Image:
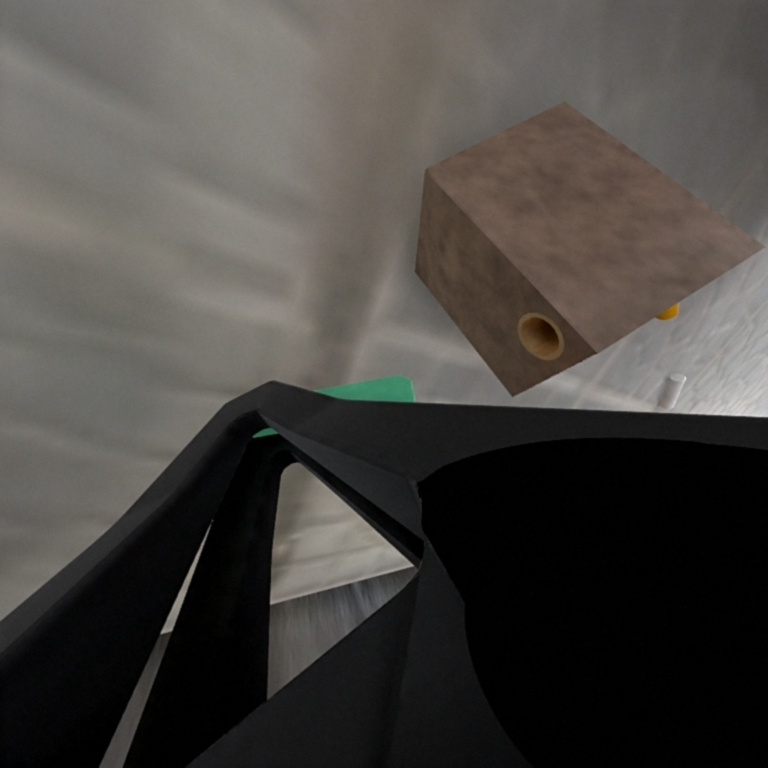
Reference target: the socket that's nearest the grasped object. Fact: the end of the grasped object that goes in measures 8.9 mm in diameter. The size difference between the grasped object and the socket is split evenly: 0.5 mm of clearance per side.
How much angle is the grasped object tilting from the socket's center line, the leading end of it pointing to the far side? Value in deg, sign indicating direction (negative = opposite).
-15.8
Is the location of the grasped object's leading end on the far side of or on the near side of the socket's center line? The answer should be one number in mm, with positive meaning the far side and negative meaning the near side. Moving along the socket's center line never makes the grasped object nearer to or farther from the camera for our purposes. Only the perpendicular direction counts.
4.0
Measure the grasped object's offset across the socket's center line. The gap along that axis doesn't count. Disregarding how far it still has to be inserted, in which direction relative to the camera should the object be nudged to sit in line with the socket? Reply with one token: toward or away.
toward
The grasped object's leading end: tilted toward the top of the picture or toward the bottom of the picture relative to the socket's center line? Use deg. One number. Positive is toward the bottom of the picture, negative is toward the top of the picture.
21.1
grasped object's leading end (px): (412, 390)
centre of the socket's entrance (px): (538, 337)
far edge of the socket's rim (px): (525, 344)
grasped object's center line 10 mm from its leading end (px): (372, 398)
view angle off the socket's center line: 51.8°
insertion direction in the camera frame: [0.86, -0.50, 0.11]
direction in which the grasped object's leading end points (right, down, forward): [0.96, -0.18, -0.20]
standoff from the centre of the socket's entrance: 30.8 mm
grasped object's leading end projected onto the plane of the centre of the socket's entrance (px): (518, 328)
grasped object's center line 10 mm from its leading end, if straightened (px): (376, 412)
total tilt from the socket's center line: 26.1°
